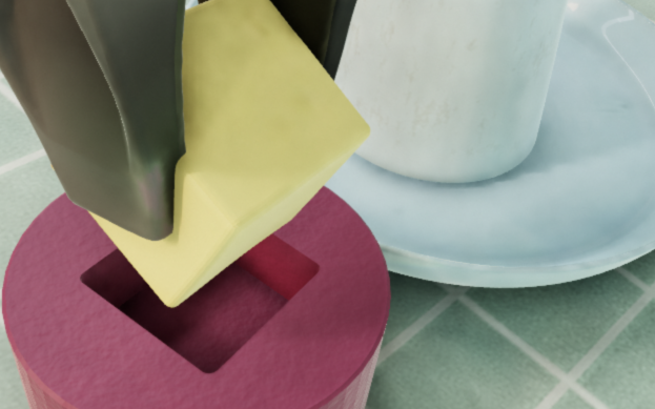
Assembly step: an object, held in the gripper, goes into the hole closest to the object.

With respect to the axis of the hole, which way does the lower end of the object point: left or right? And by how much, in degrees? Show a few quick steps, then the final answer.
Lower end at (182, 192)
30 mm back along its center line: (235, 109)
If it were straight, that would be at (177, 60)
The difference has a component of 56.2 px right
At about 6.31 px/mm, that's 56.2 / 6.31 = 8.9 mm
Its top leans asin(8.9 / 30) = 17° that way, so its lower end points left
Answer: 17° left
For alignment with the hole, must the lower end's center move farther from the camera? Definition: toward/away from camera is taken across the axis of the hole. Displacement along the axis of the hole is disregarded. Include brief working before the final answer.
Lower end at (182, 192), hole at (206, 273)
Gap along the axis ≈ 22.7 mm
Pushed straight in, it lands at (185, 269)
Its miss has a component of 4.7 px farther from the camera
Scale that way ≈ 3.6 px/mm
Offset = 4.7 / 3.6 = 1.3 mm
Answer: No
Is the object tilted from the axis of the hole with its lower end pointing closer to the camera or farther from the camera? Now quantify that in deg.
18° farther
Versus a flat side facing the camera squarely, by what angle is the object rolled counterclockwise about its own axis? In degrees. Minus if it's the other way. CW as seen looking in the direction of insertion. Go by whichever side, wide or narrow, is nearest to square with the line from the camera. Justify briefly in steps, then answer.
Across its lower end, its midline runs from (124, 122) to (239, 261)
Square to the camera, that would run from (100, 141) to (259, 239)
So it's rolled about 23° clockwise
Answer: -23
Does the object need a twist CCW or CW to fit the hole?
It needs a 3° twist CCW.
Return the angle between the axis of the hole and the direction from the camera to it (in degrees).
40
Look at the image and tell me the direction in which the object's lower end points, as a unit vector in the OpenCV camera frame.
[-0.49, 0.39, 0.78]
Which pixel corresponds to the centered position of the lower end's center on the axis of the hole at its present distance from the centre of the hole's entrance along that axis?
(206, 196)
